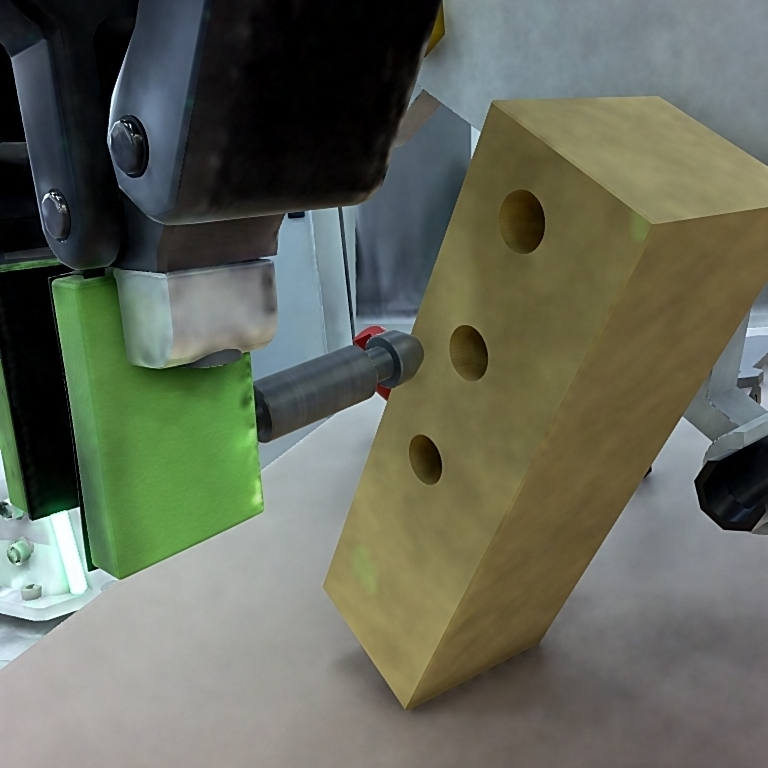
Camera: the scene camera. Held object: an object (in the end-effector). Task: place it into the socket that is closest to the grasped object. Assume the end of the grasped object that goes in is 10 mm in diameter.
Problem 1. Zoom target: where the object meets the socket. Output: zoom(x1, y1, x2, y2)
zoom(190, 150, 580, 540)
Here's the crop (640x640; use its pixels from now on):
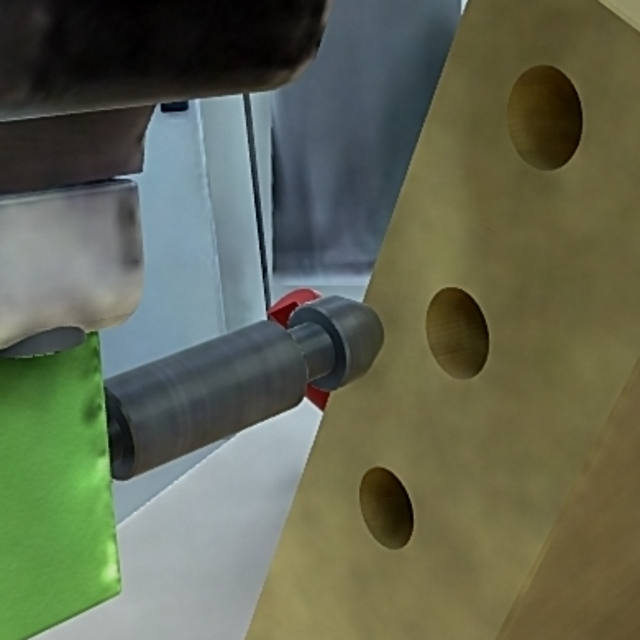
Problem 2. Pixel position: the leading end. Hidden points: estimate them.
(365, 328)
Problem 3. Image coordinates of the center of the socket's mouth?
(456, 333)
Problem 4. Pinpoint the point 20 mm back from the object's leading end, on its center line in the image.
(231, 382)
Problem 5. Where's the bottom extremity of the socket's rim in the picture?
(467, 379)
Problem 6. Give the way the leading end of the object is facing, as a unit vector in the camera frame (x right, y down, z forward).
[0.72, -0.30, 0.63]
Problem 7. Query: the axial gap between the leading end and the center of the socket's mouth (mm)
13
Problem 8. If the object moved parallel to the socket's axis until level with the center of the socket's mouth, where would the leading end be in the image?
(451, 309)
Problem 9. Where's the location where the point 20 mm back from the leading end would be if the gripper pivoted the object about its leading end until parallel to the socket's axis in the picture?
(216, 362)
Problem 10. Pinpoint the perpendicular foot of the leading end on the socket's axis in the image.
(371, 353)
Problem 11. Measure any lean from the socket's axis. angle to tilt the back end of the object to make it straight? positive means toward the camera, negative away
-5°
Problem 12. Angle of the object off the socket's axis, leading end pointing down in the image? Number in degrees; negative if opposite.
-7
